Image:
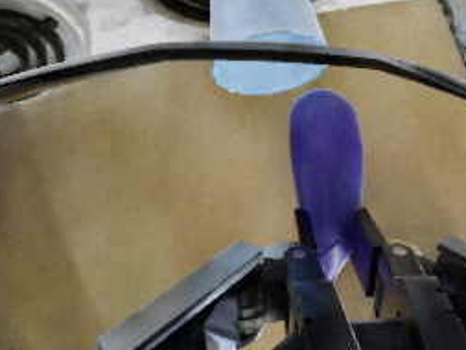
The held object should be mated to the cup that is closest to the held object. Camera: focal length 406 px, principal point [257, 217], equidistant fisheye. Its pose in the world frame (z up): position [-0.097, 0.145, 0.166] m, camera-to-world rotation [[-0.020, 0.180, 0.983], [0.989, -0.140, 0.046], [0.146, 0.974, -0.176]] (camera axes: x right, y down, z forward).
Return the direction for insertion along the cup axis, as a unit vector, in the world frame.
[0.00, 0.00, -1.00]

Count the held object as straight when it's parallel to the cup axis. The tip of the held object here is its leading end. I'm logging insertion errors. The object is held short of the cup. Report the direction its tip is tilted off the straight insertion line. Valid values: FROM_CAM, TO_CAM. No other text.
TO_CAM

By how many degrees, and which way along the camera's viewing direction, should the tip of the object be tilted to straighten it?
10° away from the camera

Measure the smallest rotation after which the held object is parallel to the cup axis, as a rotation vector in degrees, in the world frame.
[-4, -11, 0]

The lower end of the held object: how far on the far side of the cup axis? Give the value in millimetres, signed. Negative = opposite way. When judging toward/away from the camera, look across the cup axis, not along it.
18.7

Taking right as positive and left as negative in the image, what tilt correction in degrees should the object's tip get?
-6°

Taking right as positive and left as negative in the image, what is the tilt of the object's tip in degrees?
6°

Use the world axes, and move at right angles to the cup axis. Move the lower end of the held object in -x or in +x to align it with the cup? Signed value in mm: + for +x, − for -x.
-14.7

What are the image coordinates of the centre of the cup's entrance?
[271, 67]

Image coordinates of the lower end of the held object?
[319, 90]

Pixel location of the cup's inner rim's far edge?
[279, 91]

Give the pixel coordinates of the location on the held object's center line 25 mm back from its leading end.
[324, 145]

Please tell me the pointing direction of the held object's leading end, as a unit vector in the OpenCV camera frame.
[-0.07, -1.00, -0.02]

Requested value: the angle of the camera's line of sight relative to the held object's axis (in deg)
74

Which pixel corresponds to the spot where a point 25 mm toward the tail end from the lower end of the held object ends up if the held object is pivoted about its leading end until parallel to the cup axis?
[330, 142]

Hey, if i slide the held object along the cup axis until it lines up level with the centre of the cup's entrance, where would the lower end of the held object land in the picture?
[316, 79]
